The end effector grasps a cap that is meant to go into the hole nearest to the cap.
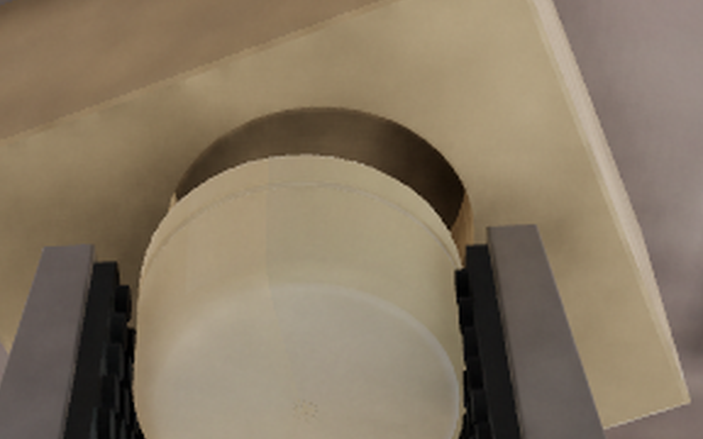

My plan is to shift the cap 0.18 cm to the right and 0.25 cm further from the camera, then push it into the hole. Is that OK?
Yes. It's already straight, so go ahead.
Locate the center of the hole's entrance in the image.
(320, 238)
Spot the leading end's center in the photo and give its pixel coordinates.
(302, 285)
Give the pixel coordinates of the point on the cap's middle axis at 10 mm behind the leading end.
(302, 354)
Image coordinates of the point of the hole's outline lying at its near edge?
(321, 106)
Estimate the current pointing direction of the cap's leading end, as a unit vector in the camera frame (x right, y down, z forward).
[-0.03, -0.52, 0.85]
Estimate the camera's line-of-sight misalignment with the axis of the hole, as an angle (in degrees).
36
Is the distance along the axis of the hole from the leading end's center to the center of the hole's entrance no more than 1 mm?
No
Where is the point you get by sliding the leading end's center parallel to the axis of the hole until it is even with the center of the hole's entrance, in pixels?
(303, 218)
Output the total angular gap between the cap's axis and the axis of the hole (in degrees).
0
